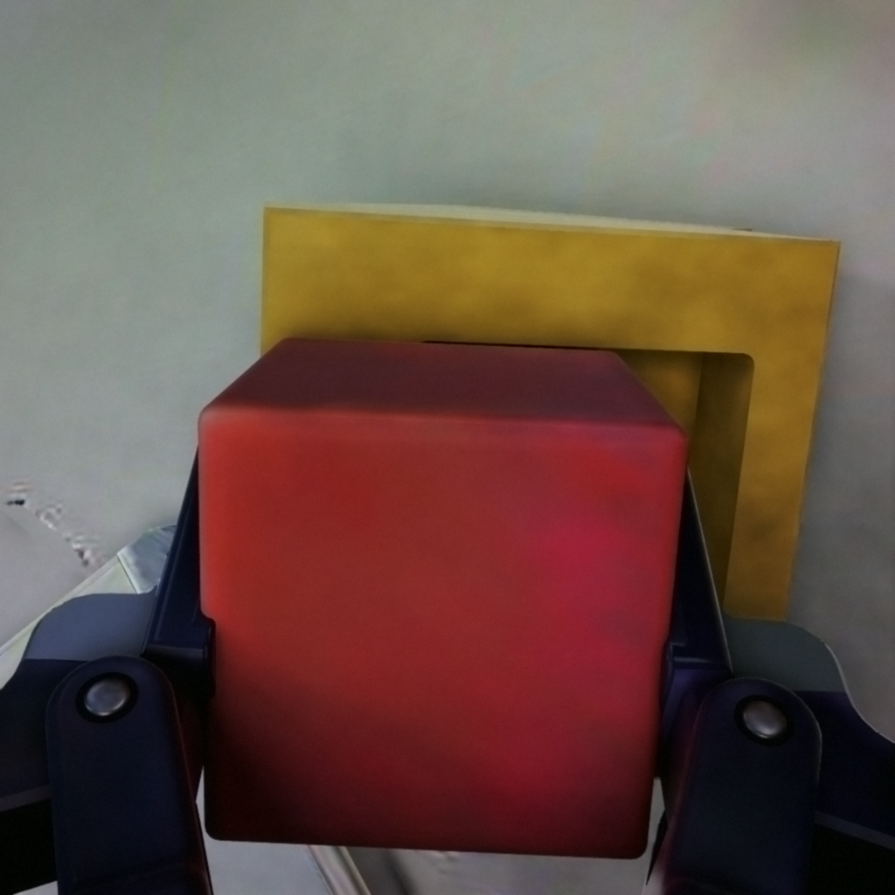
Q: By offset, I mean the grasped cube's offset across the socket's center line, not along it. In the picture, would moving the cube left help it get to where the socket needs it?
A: No

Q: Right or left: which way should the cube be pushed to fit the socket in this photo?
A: It should be pushed to the right.

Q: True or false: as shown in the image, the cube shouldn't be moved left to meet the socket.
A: True

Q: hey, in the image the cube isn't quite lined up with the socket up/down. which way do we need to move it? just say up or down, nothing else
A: down

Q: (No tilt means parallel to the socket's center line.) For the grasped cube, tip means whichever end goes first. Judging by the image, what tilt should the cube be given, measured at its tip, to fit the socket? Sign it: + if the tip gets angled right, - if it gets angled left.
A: -10°

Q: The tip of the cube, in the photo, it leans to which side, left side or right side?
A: right
